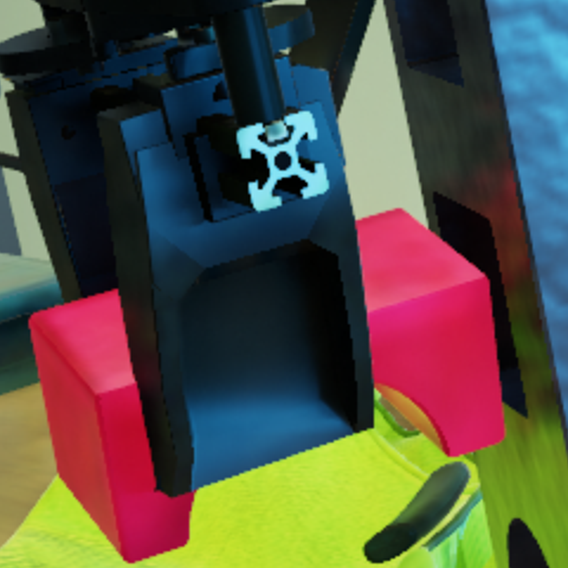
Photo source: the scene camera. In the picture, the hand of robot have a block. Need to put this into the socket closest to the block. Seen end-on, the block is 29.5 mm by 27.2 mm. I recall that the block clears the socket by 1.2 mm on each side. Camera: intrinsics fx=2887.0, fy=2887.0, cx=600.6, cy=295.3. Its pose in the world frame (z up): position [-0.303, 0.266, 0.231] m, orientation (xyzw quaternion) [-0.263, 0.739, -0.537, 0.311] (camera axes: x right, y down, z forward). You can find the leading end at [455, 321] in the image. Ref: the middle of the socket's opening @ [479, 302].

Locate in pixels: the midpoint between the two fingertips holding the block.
[230, 416]
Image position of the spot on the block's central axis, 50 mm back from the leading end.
[134, 420]
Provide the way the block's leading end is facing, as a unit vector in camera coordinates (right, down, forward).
[0.88, -0.27, 0.39]
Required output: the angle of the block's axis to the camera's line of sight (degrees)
70 degrees
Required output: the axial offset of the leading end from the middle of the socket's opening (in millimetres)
3 mm
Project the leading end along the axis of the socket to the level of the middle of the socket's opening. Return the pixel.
[477, 315]
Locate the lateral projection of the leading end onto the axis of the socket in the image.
[456, 308]
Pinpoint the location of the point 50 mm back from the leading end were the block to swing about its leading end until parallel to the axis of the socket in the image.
[121, 405]
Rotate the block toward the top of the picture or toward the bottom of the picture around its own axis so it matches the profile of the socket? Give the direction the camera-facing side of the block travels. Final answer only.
up
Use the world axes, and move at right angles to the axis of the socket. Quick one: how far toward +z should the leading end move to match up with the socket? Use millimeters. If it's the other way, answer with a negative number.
3
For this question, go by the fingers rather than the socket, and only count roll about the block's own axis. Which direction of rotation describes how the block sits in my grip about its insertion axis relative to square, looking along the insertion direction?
Clockwise
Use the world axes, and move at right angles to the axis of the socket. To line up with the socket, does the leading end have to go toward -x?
yes
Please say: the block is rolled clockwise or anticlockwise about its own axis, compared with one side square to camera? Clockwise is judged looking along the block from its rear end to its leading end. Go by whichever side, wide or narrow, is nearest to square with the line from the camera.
clockwise
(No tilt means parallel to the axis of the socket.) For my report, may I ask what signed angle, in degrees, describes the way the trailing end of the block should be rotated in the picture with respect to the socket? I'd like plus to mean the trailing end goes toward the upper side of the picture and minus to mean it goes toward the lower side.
+3°
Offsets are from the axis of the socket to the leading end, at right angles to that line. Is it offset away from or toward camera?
Away
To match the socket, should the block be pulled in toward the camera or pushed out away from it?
Pulled in
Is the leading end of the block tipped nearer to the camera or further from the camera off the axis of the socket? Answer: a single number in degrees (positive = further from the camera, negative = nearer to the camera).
7
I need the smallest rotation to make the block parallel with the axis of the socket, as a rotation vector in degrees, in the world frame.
[1, 0, -8]
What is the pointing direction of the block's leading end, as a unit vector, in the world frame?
[-0.28, -0.96, 0.02]
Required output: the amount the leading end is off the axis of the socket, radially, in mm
4 mm
